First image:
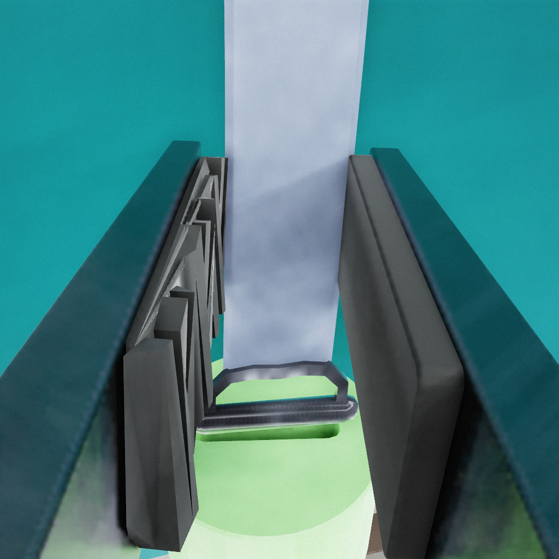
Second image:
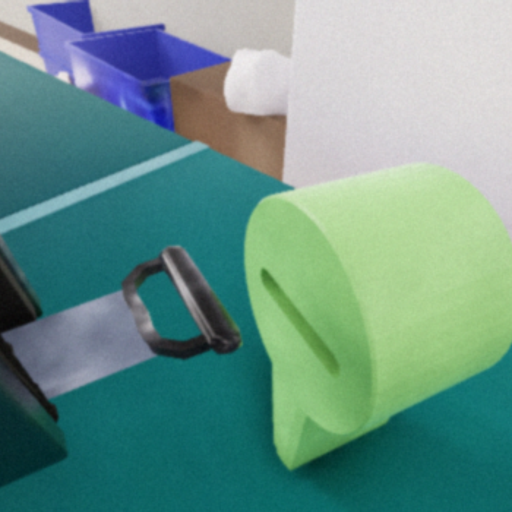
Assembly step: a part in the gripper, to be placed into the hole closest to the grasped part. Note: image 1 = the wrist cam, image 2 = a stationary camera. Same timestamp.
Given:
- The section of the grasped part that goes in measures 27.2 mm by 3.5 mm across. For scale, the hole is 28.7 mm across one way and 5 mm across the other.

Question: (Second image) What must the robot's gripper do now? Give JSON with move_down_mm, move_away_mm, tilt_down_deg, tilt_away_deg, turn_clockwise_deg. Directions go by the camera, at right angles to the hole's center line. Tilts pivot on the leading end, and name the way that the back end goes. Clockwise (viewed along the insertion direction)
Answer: {"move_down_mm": 9.3, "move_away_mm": 8.0, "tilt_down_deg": -6, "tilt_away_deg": -6, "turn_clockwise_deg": 4}
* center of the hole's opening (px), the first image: [266, 429]
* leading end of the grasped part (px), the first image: [274, 425]
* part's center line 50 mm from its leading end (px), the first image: [270, 116]
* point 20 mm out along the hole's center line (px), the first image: [264, 354]
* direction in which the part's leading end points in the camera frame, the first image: [0.01, 0.88, 0.47]
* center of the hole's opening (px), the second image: [295, 318]
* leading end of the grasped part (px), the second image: [210, 288]
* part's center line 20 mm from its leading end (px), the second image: [82, 342]
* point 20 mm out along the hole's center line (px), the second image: [193, 354]
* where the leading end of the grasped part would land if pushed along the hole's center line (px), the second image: [297, 261]
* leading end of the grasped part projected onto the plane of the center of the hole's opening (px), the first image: [275, 483]
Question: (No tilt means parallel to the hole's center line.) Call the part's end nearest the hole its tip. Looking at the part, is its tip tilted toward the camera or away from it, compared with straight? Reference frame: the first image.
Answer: toward
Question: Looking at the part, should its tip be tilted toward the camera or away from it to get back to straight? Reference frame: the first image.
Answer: away
